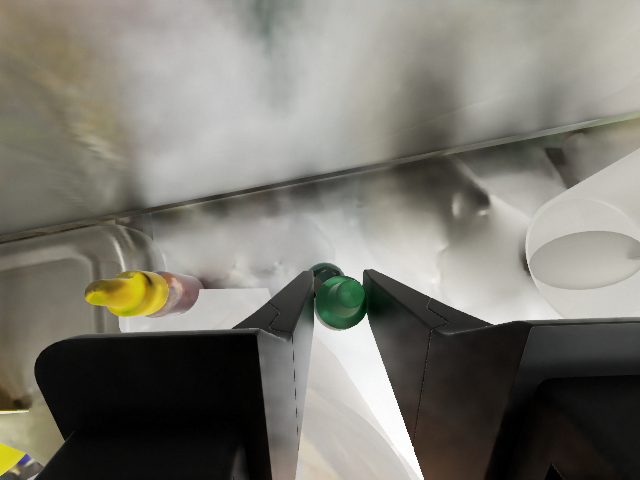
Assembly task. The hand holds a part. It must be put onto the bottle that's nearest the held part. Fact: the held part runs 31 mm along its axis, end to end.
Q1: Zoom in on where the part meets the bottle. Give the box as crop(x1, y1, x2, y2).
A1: crop(270, 230, 410, 370)
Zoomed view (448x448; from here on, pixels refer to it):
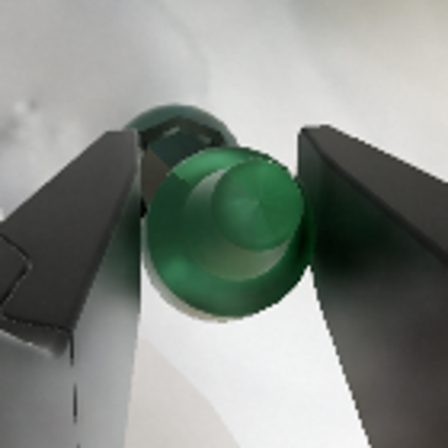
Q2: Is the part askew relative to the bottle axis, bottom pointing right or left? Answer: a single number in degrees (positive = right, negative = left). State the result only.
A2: -1
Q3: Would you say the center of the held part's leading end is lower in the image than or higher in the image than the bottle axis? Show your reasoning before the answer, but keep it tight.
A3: Bottom at x=218, y=241, bottle at x=179, y=173
Gap along the axis ≈ 5.1 mm
Pushed straight on, it lands at x=215, y=239
Its miss has a component of 66.1 px down in the image
Scale that way ≈ 7.46 px/mm
Offset = 66.1 / 7.46 = 8.9 mm
=> lower
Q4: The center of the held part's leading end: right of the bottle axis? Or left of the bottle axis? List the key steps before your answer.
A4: Bottom at x=218, y=241, bottle at x=179, y=173
Gap along the axis ≈ 5.1 mm
Pushed straight on, it lands at x=215, y=239
Its miss has a component of 35.6 px right
Scale that way ≈ 7.31 px/mm
Offset = 35.6 / 7.31 = 4.9 mm
=> right
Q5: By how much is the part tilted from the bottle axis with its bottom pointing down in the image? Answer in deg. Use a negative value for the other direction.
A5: 11
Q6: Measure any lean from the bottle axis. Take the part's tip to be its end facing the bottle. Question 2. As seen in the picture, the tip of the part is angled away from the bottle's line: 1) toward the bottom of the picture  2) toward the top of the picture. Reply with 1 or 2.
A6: 1
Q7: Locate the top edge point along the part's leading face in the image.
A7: x=215, y=163
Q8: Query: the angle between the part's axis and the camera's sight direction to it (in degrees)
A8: 9°
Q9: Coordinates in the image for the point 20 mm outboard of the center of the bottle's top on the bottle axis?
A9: x=182, y=169
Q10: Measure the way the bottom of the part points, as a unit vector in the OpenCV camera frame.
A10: [-0.02, 0.37, 0.93]
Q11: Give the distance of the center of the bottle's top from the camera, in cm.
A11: 11.8 cm
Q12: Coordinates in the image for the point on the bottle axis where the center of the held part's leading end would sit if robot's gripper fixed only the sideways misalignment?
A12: x=180, y=172
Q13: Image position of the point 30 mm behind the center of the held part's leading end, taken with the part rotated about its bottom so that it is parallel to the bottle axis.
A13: x=238, y=260
